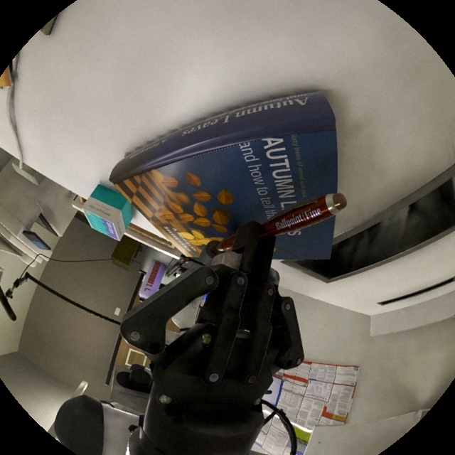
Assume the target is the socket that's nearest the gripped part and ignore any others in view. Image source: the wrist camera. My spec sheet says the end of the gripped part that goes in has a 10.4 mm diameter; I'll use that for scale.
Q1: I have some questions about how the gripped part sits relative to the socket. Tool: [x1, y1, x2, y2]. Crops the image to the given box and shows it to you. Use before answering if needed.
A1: [170, 190, 270, 290]
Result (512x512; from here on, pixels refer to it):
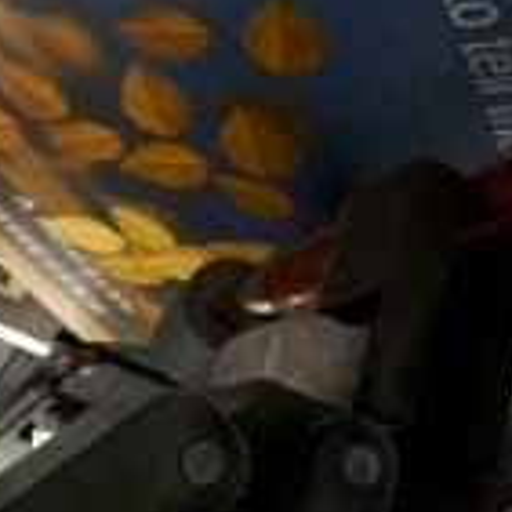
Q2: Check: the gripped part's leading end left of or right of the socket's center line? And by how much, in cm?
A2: right, 0.18 cm
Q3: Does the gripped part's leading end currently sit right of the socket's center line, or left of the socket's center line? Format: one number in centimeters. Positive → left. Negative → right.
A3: -0.18
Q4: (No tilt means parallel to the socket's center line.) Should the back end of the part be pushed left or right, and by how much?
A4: Left, 7°
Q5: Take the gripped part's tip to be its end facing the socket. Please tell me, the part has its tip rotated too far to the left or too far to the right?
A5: Too far to the left.
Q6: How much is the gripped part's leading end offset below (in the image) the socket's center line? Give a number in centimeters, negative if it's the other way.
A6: -0.11
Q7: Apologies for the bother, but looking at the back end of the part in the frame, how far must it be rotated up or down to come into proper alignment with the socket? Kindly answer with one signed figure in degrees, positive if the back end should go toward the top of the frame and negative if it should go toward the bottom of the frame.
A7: +10°
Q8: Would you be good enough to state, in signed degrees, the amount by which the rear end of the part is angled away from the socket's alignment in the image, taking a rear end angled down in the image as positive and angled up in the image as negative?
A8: +10°
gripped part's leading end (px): (248, 299)
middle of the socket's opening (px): (236, 306)
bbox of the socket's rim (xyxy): [207, 279, 263, 334]
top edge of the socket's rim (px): (236, 279)
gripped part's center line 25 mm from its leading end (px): (309, 276)
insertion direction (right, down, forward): [-0.38, 0.44, 0.81]
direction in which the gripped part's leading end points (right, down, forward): [-0.48, 0.26, 0.84]
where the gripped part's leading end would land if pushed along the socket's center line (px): (244, 303)
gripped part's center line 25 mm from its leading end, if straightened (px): (295, 250)
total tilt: 12 degrees
